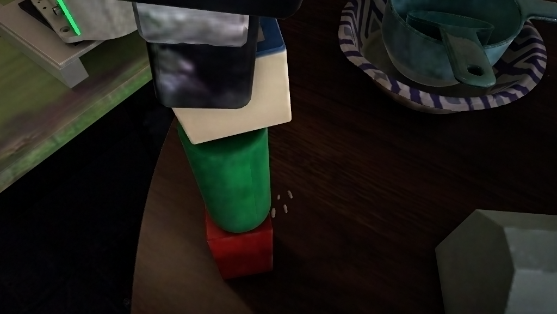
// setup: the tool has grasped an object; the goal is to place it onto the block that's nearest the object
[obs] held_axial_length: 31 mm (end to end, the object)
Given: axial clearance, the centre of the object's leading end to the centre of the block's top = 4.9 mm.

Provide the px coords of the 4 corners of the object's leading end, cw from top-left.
x=181, y=69, x=270, y=48, x=292, y=122, x=192, y=146
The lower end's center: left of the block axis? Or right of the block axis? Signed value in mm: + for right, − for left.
4.8
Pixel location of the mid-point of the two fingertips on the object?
x=207, y=50
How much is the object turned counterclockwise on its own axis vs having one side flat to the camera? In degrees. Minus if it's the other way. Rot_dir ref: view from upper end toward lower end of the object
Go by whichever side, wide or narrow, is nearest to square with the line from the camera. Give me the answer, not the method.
-3
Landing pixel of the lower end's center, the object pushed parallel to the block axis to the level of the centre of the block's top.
x=235, y=104
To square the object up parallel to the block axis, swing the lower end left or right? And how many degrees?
left, 6°
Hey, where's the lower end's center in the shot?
x=233, y=94
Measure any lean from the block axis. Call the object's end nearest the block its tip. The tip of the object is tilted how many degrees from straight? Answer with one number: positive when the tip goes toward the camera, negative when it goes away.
-5°
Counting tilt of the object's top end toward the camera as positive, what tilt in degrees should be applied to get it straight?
-5°
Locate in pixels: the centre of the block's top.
x=222, y=118
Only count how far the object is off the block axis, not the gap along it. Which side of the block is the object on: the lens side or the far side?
the far side
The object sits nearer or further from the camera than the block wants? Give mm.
Further, 5.2 mm.
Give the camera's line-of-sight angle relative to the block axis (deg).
40°
